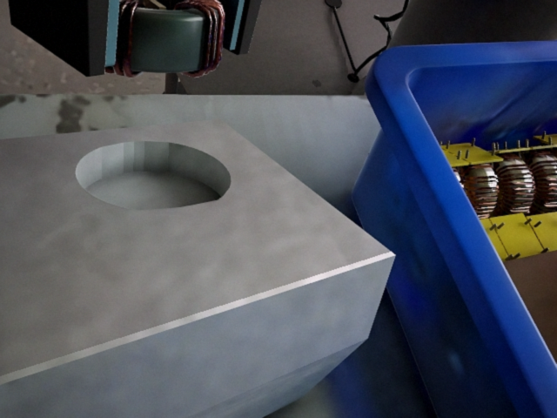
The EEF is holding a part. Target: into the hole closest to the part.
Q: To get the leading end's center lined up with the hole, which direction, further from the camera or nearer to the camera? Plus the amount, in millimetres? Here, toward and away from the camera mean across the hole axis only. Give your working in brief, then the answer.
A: Leading end at [146, 61], hole at [156, 172]
Gap along the axis ≈ 29.1 mm
Pushed straight in, it lands at [143, 164]
Its miss has a component of 6.8 px further from the camera
Scale that way ≈ 1.65 px/mm
Offset = 6.8 / 1.65 = 4.1 mm
So: Nearer, 4.1 mm
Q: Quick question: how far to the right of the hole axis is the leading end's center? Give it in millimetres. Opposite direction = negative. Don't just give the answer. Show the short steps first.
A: Leading end at [146, 61], hole at [156, 172]
Gap along the axis ≈ 29.1 mm
Pushed straight in, it lands at [143, 164]
Its miss has a component of 13.3 px to the left
Scale that way ≈ 3.71 px/mm
Offset = 13.3 / 3.71 = 3.6 mm
So: -3.6
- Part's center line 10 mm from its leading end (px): [147, 20]
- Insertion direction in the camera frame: [-0.16, 0.85, 0.50]
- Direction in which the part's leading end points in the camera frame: [-0.15, 0.86, 0.50]
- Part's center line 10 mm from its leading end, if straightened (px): [148, 21]
